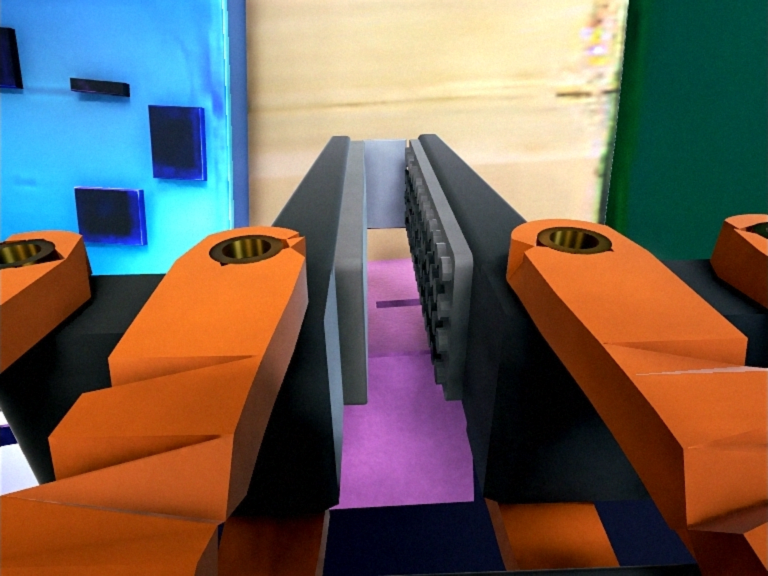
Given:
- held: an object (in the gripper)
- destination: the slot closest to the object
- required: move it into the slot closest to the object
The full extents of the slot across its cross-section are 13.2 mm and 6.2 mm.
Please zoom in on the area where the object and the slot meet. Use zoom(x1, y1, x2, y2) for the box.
zoom(210, 80, 510, 380)
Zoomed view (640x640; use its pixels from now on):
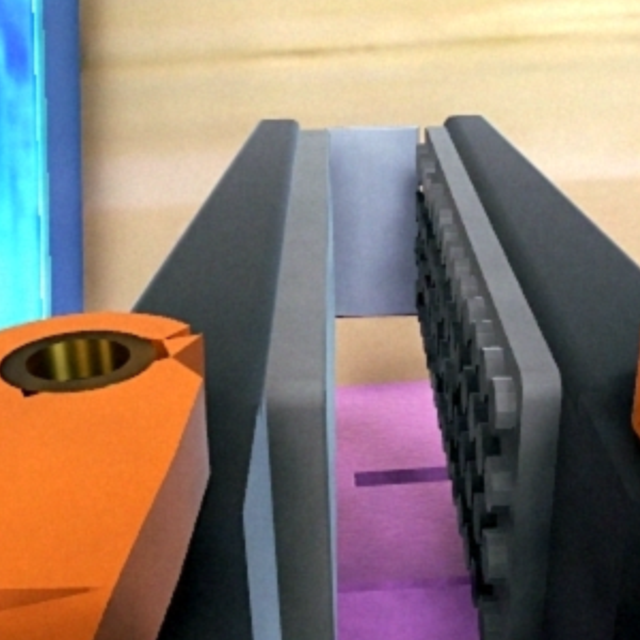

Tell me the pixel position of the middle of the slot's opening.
[408, 476]

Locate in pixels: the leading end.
[374, 315]

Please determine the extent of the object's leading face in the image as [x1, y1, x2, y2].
[329, 312, 420, 318]

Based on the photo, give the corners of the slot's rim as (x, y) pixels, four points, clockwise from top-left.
[353, 472], [461, 465], [465, 479], [352, 487]

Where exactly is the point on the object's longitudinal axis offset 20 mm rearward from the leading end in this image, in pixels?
[371, 127]

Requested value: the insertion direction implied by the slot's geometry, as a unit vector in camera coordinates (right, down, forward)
[0.07, 0.97, 0.25]

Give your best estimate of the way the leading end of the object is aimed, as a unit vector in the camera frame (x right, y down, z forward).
[0.02, 0.97, 0.24]

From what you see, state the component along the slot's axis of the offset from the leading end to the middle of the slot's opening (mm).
20.2 mm

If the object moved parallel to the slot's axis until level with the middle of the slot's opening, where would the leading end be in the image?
[387, 489]

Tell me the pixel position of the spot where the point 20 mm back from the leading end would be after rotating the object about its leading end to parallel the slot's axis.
[361, 127]

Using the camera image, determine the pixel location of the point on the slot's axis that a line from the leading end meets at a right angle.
[396, 308]

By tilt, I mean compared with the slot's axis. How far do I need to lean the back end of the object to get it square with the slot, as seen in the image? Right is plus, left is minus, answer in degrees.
-3°

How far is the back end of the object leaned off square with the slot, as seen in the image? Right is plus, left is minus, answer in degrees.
3°

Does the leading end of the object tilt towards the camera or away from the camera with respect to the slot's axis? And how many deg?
0°

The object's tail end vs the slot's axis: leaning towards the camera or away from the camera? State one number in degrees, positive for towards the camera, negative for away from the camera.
0

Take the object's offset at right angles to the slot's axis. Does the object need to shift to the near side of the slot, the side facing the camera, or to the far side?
far

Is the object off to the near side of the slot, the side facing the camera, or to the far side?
near

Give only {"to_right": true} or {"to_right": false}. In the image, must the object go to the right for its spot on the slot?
{"to_right": true}

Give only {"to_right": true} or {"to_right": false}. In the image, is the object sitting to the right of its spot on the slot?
{"to_right": false}

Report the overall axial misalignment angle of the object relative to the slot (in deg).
3°
